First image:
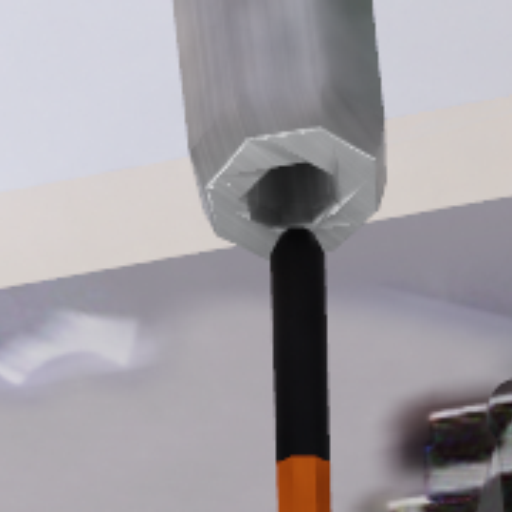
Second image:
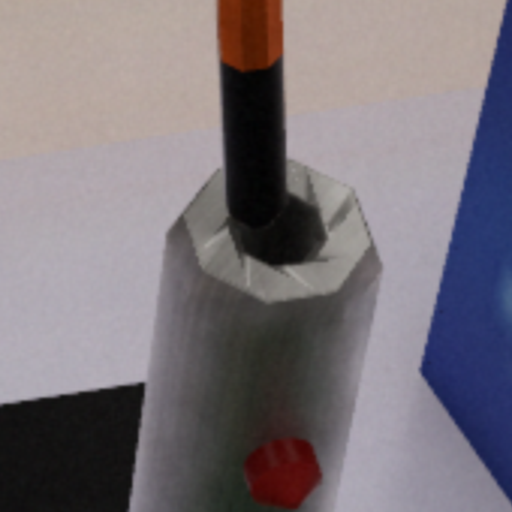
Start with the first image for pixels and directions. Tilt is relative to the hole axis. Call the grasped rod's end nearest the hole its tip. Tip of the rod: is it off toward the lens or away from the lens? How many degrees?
Toward the lens, 6°
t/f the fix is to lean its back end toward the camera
true
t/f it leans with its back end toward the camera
false
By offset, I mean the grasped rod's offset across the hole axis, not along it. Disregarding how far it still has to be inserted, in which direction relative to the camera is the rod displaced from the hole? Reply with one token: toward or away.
away
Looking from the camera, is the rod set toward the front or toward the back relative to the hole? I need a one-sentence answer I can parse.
It is set toward the back.
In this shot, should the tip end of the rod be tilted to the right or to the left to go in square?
It should be tilted to the left.
